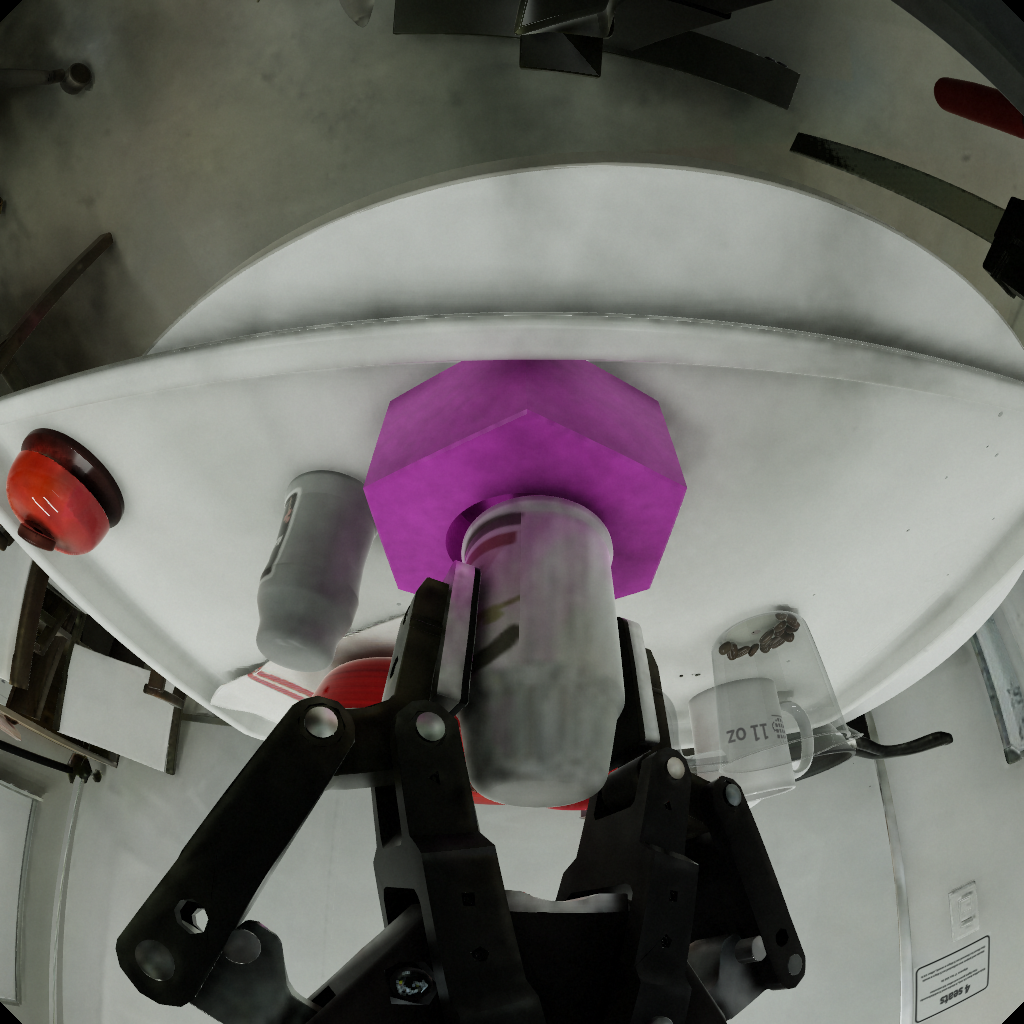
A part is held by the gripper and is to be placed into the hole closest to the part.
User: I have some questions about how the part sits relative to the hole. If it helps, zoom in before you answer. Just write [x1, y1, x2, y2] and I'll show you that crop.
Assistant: [320, 410, 830, 920]
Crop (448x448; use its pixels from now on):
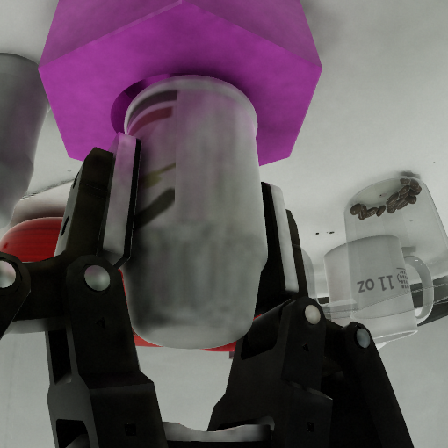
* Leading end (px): [190, 125]
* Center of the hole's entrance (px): [180, 120]
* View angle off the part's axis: 45 degrees
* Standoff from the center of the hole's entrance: 5.3 mm
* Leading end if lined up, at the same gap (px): [180, 133]
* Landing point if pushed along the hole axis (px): [190, 112]
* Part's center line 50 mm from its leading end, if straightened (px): [194, 271]

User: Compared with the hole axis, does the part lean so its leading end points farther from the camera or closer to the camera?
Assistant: Farther

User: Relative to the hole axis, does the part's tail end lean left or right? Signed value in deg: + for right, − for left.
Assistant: -1

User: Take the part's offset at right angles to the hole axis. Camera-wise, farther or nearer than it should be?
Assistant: Nearer
